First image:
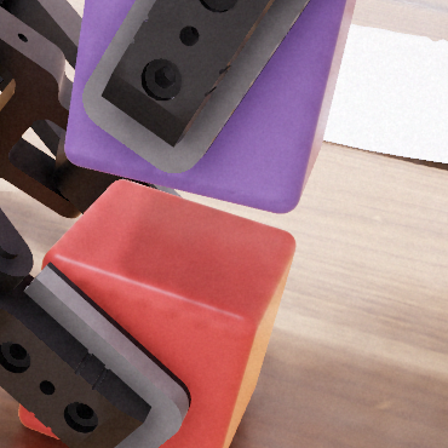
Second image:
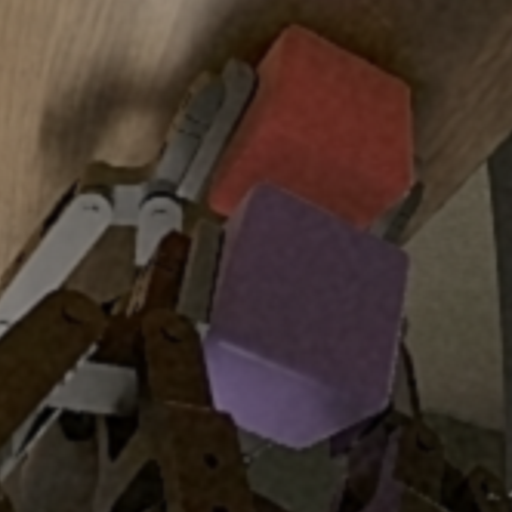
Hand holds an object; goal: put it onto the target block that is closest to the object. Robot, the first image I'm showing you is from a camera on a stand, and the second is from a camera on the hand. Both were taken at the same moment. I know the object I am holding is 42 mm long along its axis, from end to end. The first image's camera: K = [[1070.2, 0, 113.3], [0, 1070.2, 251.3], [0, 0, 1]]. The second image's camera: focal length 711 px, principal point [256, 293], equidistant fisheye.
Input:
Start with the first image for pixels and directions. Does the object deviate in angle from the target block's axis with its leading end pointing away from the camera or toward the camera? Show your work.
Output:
Leading end at [197, 161]
10 mm back along its center line: [207, 110]
If it were straight, that would be at [209, 112]
The difference has a component of 2.1 px away from the camera
At about 1.98 px/mm, that's 2.1 / 1.98 = 1.1 mm
Its rear end leans asin(1.1 / 10) = 6° that way, so its leading end points toward the camera
So: toward

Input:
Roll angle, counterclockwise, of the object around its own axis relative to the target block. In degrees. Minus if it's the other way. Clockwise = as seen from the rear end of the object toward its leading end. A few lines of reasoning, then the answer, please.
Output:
Across its leading end, its midline runs from [94, 137] to [305, 186]
Matched to the target block, that would run from [96, 136] to [304, 188]
So it's rolled about 3° counterclockwise
So: 3
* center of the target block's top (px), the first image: [178, 240]
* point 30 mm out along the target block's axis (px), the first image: [211, 98]
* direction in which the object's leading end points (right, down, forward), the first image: [-0.15, 0.91, 0.39]
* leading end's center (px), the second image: [300, 252]
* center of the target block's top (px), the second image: [306, 200]
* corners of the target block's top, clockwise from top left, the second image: [275, 122], [413, 190], [329, 262], [205, 210]
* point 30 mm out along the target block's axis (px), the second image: [295, 296]
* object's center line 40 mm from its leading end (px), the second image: [263, 396]
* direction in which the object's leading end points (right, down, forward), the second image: [0.24, -0.82, 0.51]
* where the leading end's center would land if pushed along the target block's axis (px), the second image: [306, 199]
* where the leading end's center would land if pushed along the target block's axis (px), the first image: [179, 240]

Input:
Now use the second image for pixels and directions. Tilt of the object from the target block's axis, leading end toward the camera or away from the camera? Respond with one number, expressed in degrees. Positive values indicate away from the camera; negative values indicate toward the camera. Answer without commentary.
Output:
0
